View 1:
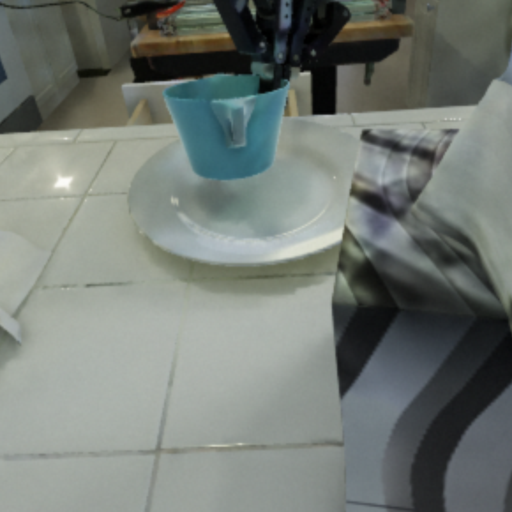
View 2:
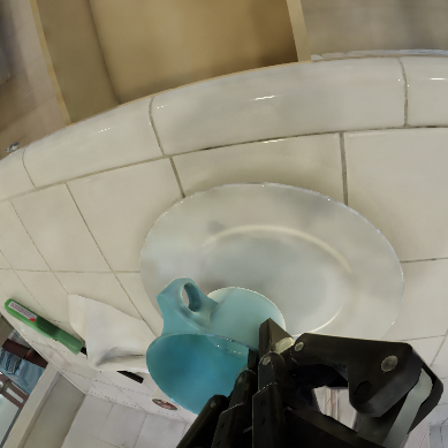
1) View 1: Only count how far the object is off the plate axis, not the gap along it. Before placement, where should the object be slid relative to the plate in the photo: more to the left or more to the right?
It should be slid more to the right.
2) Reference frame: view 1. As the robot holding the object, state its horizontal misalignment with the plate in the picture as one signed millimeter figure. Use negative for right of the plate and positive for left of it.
+17.5 mm
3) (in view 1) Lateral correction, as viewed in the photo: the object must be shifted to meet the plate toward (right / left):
Right
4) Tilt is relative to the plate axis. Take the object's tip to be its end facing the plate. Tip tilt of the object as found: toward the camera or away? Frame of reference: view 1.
As found, the tip is tilted 11° toward the camera.
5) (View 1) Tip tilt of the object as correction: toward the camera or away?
As correction, the tip should be tilted 11° away from the camera.
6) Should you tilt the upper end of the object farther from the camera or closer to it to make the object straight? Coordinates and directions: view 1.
closer
